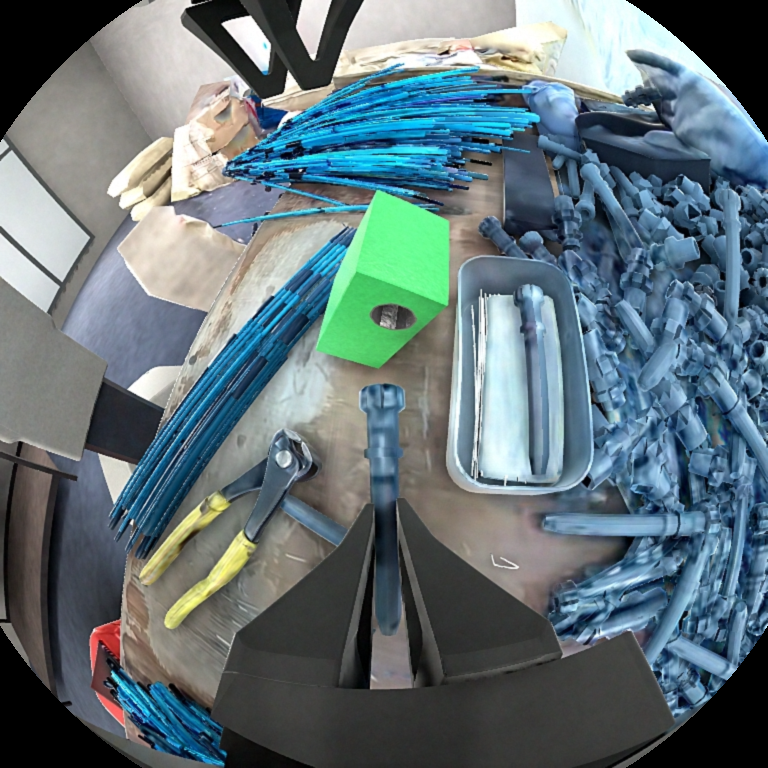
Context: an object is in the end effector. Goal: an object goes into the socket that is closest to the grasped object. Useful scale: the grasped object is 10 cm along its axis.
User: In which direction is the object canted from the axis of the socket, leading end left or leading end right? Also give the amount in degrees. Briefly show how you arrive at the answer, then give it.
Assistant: Leading end at (381, 388)
50 mm back along its center line: (385, 517)
If it were straight, that would be at (363, 517)
The difference has a component of 22.4 px right
At about 2.73 px/mm, that's 22.4 / 2.73 = 8.2 mm
Its back end leans asin(8.2 / 50) = 9° that way, so its leading end points left
=> Left, 9 deg
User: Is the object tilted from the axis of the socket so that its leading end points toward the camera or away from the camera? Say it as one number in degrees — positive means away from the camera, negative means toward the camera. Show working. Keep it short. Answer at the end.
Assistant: If it were straight, the object would be seen about 69° from end-on
It's seen about 75° from end-on
Its back end leans 75 - 69 = 6° away from the camera, so its leading end points toward the camera
=> -6
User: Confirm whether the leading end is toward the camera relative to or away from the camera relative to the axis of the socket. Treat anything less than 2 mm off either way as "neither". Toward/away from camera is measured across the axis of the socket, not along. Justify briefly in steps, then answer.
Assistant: Leading end at (381, 388), socket at (393, 317)
Gap along the axis ≈ 31.0 mm
Pushed straight in, it lands at (391, 322)
Its miss has a component of 5.1 px away from the camera
Scale that way ≈ 1.26 px/mm
Offset = 5.1 / 1.26 = 4.0 mm
=> Away
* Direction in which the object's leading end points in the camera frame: [-0.03, -0.96, 0.28]
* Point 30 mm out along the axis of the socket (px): (383, 382)
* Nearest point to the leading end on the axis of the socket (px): (383, 384)
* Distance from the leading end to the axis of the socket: 4.0 mm
